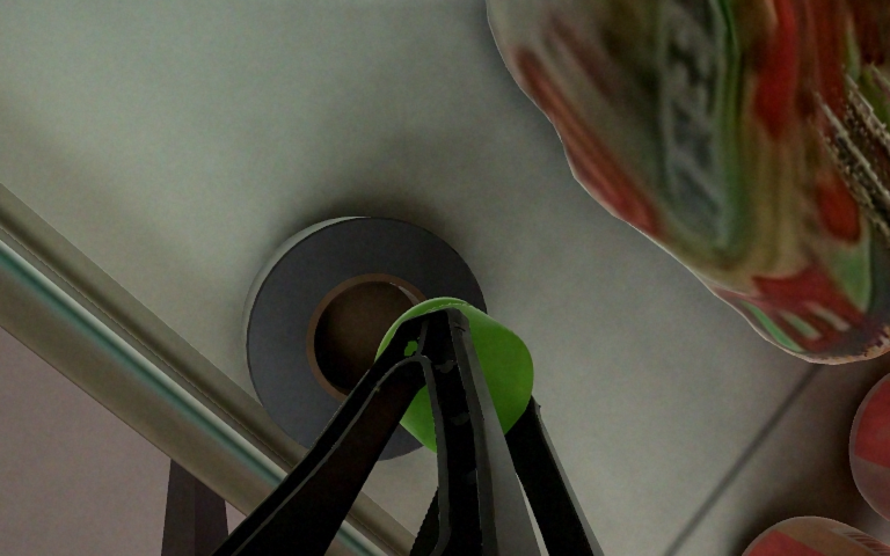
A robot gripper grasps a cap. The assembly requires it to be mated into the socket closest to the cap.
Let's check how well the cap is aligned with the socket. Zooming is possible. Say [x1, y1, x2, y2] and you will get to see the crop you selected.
[270, 170, 560, 460]
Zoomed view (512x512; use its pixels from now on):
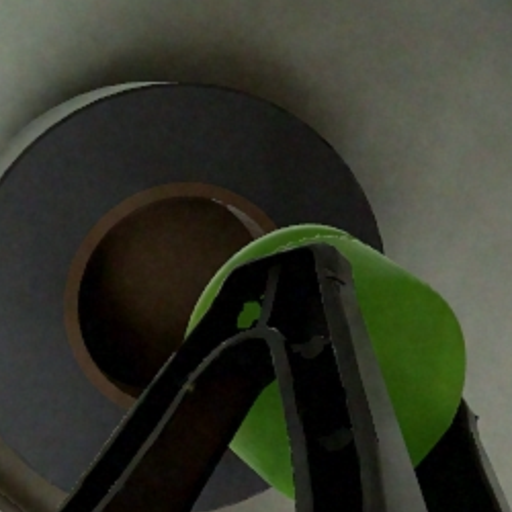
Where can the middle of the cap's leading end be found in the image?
(286, 334)
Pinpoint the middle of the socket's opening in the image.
(185, 302)
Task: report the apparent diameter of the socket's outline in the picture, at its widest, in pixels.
216 px
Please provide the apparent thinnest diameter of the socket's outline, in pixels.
205 px
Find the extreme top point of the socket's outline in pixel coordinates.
(184, 195)
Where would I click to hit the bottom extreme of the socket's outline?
(186, 407)
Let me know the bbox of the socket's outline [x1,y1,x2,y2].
[78, 196, 286, 407]
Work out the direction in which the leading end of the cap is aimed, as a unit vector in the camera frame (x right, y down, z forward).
[-0.53, -0.31, 0.79]
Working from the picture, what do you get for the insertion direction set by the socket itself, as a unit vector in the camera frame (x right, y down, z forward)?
[-0.32, -0.08, 0.94]
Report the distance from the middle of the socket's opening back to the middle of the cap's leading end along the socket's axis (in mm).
36.0 mm
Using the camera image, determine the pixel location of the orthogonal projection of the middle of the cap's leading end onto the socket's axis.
(252, 349)
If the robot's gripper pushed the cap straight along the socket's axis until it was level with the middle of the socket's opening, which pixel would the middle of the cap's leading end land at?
(213, 290)
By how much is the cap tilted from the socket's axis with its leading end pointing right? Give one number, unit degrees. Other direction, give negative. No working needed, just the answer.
-14
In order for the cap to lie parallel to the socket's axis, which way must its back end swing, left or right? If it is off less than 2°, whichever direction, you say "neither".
Left
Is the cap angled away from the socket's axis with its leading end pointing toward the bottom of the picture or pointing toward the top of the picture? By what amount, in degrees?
Up, 14°
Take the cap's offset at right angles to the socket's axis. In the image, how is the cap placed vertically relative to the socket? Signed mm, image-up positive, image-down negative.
+1.5 mm
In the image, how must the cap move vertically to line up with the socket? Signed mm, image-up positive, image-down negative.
-1.5 mm
